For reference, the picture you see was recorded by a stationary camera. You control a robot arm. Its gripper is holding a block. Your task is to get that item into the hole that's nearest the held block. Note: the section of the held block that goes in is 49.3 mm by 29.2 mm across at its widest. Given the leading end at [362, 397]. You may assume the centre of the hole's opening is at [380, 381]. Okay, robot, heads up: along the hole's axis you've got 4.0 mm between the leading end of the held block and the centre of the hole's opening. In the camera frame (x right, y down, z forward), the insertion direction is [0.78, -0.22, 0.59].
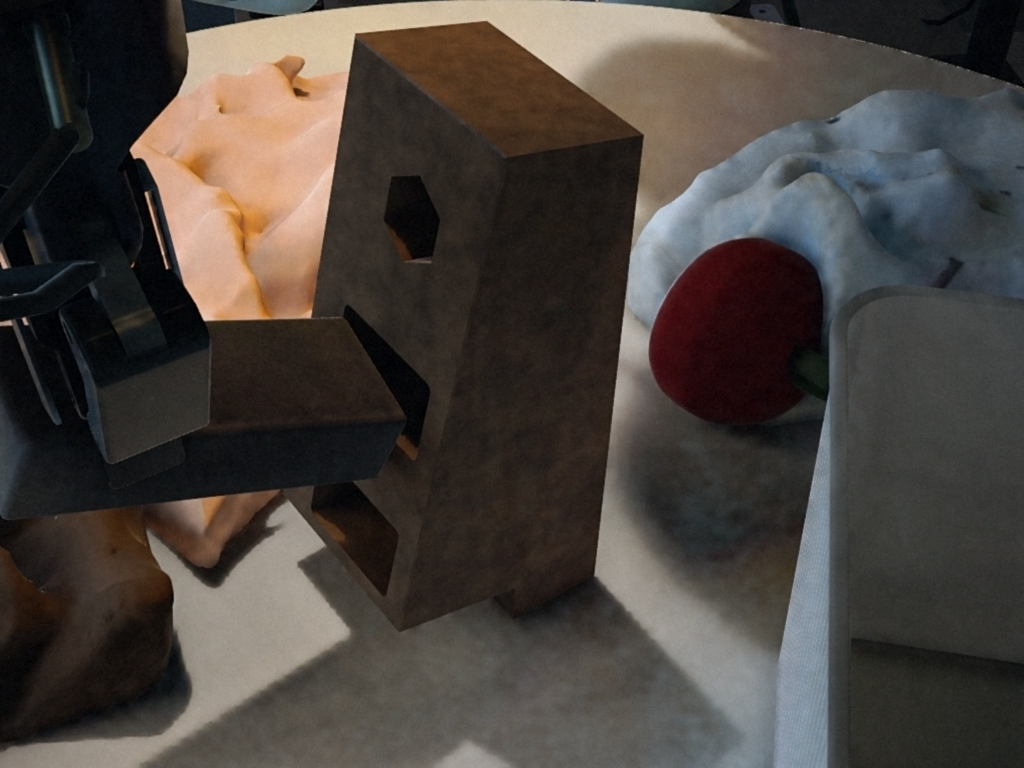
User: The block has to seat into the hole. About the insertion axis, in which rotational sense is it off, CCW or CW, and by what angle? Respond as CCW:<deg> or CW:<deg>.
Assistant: CW:10

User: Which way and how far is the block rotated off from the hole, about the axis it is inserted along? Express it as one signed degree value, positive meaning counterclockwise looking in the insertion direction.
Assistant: -10°

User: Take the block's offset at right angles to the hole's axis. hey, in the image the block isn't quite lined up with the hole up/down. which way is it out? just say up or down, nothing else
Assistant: down

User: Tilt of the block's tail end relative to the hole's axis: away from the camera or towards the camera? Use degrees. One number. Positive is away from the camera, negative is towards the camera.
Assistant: -4

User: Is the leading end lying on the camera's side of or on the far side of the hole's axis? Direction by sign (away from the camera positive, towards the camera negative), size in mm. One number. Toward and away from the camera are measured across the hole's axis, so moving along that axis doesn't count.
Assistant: 6.8

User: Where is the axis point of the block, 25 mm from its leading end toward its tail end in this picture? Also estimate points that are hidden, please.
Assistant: [297, 401]

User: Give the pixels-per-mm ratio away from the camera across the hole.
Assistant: 1.6

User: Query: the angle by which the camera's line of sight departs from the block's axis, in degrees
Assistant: 56

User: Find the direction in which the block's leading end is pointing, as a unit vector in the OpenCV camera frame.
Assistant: [0.77, -0.05, 0.64]

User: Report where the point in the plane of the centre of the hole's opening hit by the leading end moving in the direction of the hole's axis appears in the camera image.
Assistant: [372, 394]
